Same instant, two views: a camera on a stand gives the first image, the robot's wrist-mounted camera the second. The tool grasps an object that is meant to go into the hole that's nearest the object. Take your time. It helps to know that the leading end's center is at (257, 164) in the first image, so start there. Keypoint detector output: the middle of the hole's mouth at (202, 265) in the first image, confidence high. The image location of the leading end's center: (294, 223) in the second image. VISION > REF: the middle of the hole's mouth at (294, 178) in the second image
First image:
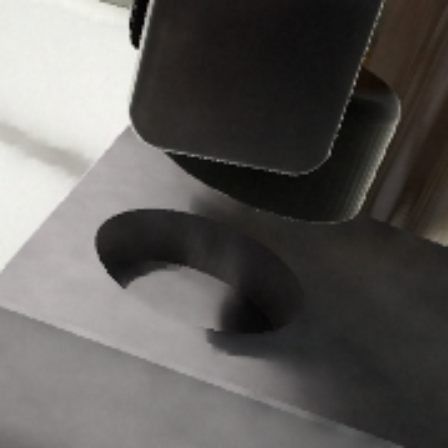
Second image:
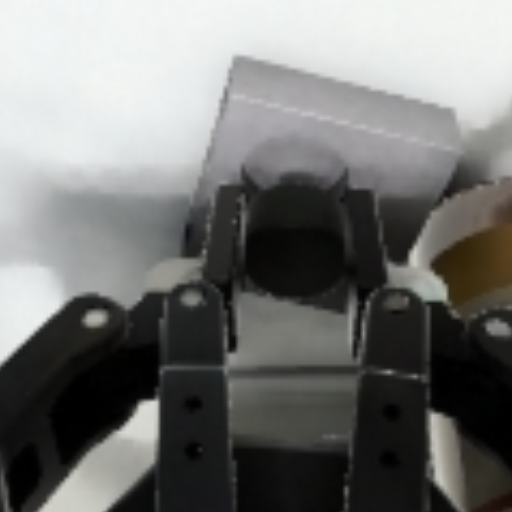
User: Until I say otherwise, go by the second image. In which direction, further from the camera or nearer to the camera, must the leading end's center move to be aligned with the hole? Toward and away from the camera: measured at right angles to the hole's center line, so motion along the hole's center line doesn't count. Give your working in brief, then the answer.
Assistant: The second image: leading end at (294, 223), hole at (294, 178)
The first image: leading end at (257, 164), hole at (202, 265)
Let g be the gap along the axis, d the offset away from the second image's camera, and s the offset to the right in the second image
s ≈ 0.4 mm
In the second image it looks 11.9 mm out along the axis: 0.63 g + 0.78 d = 11.9
In the first image it looks 2.0 mm across the axis (right is positive): 0.96 d - 0.27 s = 2.0
Solving: g = 16.2 mm, d = 2.2 mm
Answer: nearer

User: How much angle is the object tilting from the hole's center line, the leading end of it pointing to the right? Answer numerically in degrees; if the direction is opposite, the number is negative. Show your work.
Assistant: Leading end at (294, 223)
10 mm back along its center line: (294, 250)
If it were straight, that would be at (293, 249)
The difference has a component of 0.2 px to the right
At about 3.95 px/mm, that's 0.2 / 3.95 = 0.1 mm
Its rear end leans asin(0.1 / 10) = 1° that way, so its leading end points to the left
Answer: -1
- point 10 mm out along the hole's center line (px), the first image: (226, 202)
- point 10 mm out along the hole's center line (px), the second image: (293, 201)
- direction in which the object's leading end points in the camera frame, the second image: [0.06, -0.64, 0.77]
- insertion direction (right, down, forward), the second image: [0.06, -0.61, 0.79]
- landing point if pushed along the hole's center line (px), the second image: (295, 184)
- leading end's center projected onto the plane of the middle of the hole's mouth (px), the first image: (217, 267)
